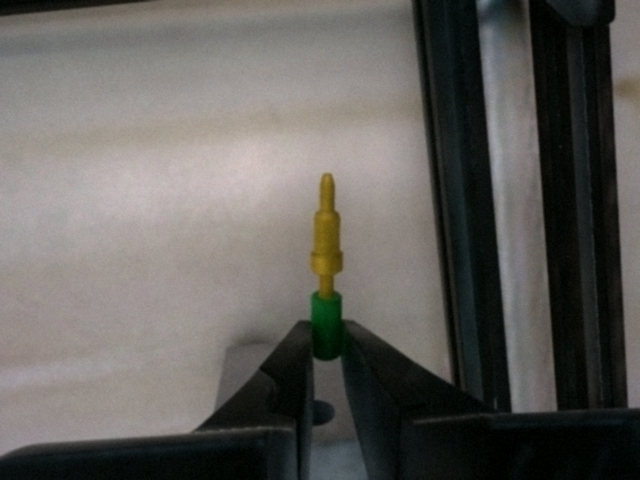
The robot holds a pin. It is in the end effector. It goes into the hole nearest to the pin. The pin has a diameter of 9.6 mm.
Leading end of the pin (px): (325, 352)
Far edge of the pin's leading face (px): (325, 343)
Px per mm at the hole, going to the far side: 1.9
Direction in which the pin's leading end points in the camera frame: [0.00, 0.96, 0.29]
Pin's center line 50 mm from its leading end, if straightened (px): (323, 193)
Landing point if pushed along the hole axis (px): (326, 405)
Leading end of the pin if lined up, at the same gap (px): (312, 357)

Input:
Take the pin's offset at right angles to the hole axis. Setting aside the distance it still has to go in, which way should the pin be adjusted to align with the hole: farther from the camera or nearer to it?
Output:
Nearer

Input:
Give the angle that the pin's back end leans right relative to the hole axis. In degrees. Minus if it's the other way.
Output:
+1

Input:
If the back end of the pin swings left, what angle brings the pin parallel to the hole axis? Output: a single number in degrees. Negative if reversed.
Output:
+1

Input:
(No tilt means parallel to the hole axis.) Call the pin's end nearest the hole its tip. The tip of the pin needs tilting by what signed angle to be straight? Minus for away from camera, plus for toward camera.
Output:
+12°

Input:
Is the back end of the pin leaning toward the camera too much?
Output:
Yes
